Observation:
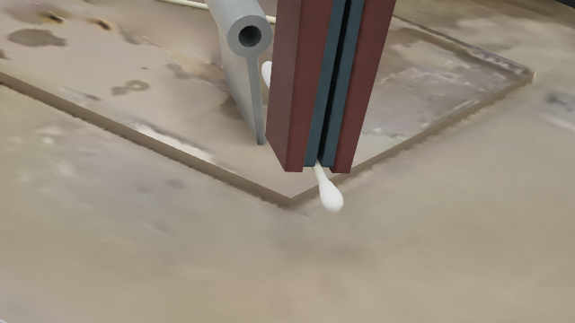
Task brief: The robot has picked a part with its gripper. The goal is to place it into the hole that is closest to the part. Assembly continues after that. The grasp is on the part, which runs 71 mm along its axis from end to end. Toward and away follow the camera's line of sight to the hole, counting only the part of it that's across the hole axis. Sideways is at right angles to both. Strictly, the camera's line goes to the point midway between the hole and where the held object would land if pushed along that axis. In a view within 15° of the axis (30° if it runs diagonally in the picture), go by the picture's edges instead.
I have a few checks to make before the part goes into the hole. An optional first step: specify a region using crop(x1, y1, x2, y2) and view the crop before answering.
crop(210, 0, 310, 100)
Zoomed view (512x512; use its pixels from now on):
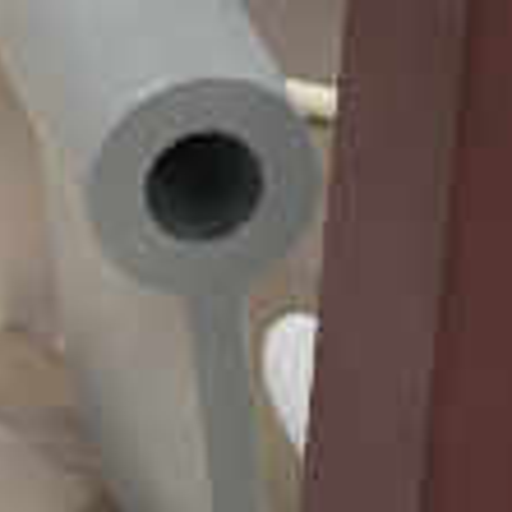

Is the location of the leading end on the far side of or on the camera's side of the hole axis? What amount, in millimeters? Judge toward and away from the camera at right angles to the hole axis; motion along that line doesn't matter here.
2.2 mm to the far side

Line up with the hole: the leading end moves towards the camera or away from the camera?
towards

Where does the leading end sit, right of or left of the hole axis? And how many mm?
0.3 mm right

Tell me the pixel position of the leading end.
[290, 331]

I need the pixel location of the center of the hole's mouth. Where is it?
[204, 186]

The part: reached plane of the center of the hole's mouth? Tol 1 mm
no

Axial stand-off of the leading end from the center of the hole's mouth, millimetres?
13.9 mm

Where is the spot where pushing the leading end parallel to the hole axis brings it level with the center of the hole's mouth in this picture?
[227, 217]

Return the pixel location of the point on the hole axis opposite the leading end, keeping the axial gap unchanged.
[267, 300]
